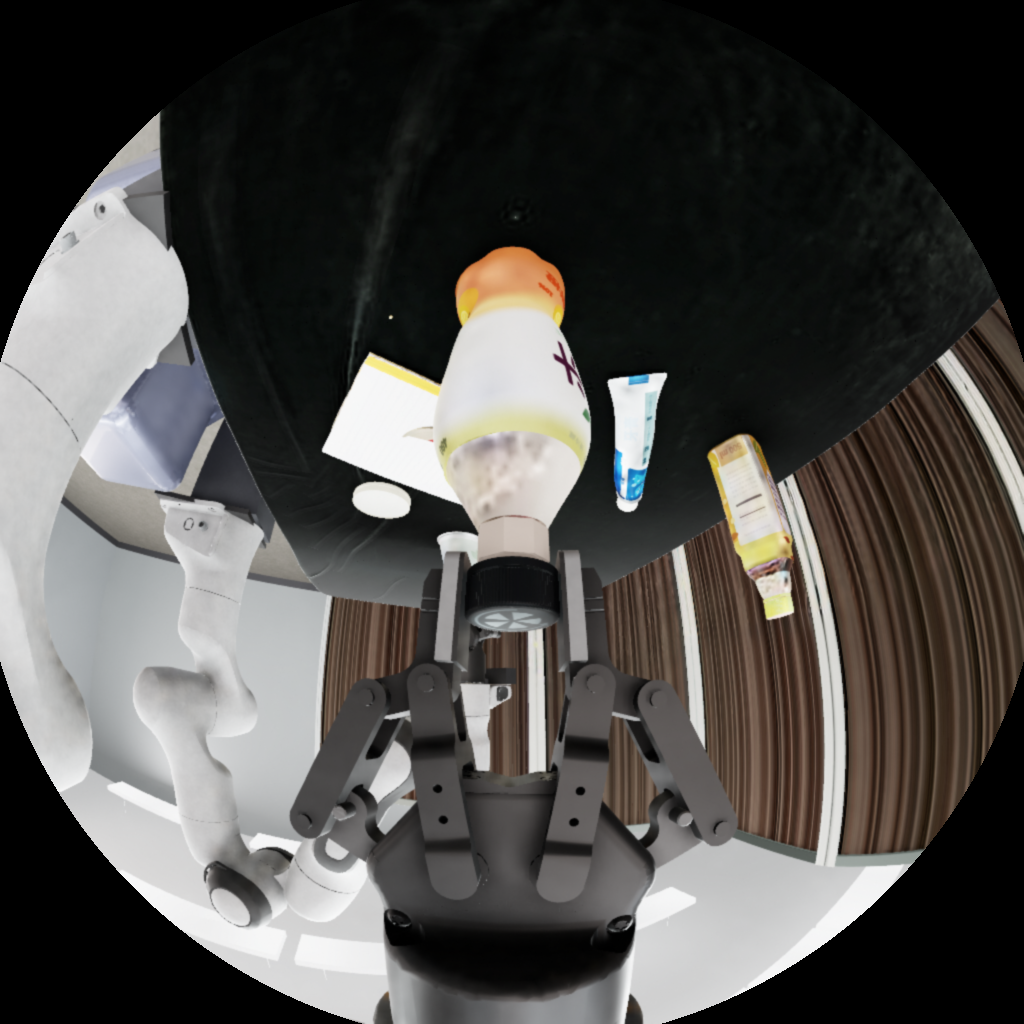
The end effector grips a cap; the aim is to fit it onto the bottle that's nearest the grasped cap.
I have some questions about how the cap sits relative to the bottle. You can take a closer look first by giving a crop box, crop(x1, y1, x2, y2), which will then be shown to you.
crop(450, 510, 610, 670)
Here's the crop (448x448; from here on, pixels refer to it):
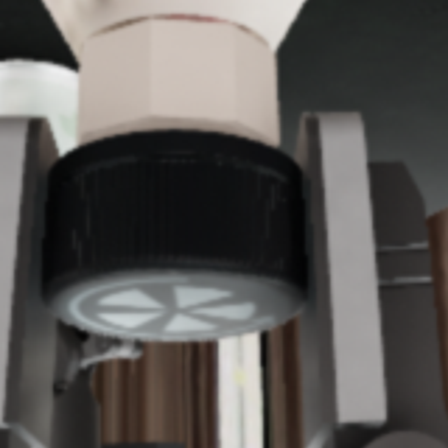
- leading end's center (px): [175, 185]
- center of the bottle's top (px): [175, 153]
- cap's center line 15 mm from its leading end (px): [175, 301]
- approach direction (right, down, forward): [-0.01, -0.89, 0.46]
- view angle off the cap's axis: 66.6°
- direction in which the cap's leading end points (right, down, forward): [0.00, -0.83, 0.55]
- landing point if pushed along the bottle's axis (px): [175, 153]
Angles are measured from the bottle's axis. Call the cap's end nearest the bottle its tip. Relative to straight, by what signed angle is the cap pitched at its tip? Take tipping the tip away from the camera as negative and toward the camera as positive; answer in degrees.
-6.1°
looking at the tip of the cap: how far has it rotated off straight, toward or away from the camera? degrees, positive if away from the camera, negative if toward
+6.1°
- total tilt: 6.1°
